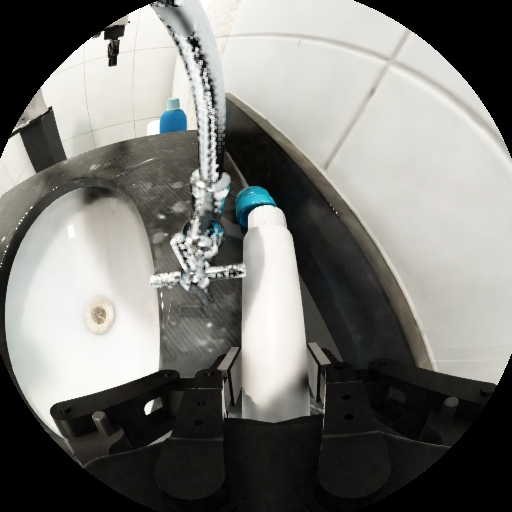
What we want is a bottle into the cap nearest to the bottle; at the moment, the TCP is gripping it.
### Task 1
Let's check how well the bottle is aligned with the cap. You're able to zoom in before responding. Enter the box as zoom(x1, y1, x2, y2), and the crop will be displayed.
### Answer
zoom(170, 140, 420, 390)
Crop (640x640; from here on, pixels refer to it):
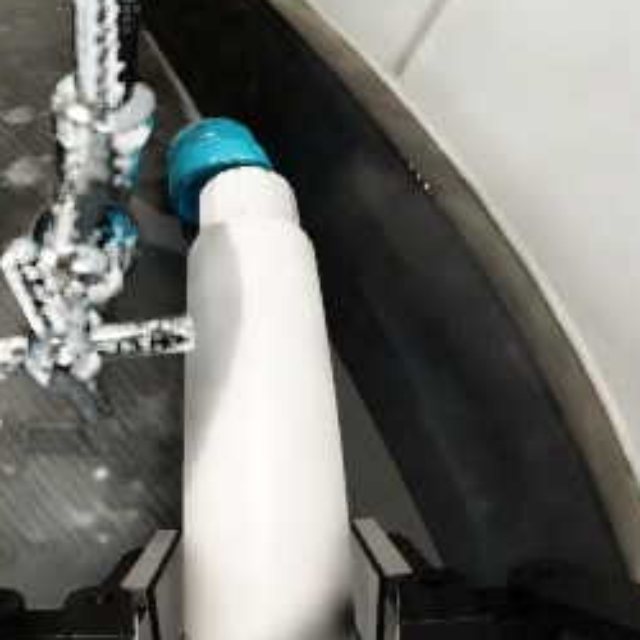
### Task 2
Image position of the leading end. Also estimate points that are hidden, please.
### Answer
(247, 202)
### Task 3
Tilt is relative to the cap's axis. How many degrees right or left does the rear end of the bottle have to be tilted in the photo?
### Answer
11° right.
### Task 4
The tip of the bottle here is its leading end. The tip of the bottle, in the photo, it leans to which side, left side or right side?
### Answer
right
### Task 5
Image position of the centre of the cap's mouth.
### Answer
(226, 196)
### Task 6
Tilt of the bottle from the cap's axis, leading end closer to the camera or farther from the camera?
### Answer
farther
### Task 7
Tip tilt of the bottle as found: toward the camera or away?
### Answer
As found, the tip is tilted 9° away from the camera.
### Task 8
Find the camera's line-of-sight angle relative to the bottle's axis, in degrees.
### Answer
46°
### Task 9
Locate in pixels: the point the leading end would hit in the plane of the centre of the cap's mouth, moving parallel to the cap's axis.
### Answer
(241, 186)
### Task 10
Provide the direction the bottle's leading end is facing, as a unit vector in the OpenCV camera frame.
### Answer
[-0.02, -0.84, 0.55]
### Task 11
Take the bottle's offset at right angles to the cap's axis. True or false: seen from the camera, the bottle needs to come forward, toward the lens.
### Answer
False
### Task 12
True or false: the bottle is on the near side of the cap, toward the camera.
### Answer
True
